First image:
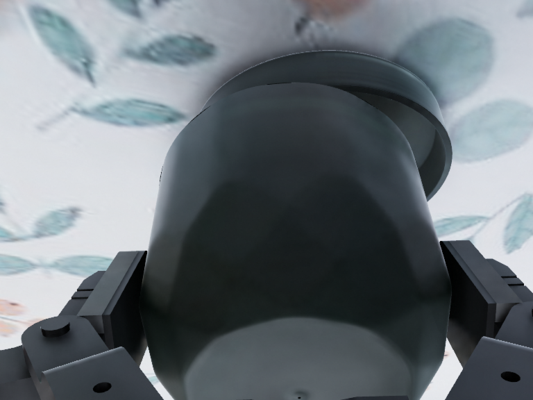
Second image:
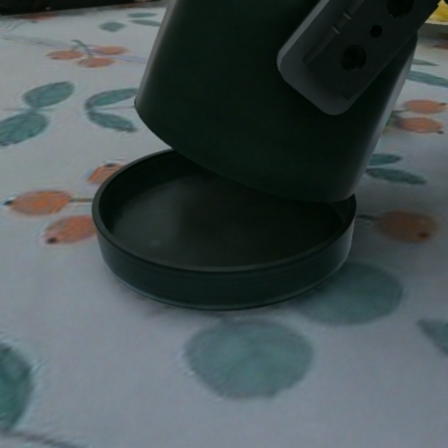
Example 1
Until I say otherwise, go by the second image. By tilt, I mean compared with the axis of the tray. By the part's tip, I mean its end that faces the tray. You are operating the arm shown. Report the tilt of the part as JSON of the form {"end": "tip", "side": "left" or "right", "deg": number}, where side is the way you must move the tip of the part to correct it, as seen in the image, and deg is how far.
{"end": "tip", "side": "right", "deg": 21}
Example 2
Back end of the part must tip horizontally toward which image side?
Left
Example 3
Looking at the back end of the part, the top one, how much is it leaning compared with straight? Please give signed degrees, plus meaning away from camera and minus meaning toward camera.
+3°
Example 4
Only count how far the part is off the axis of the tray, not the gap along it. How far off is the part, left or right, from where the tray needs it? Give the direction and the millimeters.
8 mm right
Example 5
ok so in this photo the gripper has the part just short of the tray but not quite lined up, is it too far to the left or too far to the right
too far to the right
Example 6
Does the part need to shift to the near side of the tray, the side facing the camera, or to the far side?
near
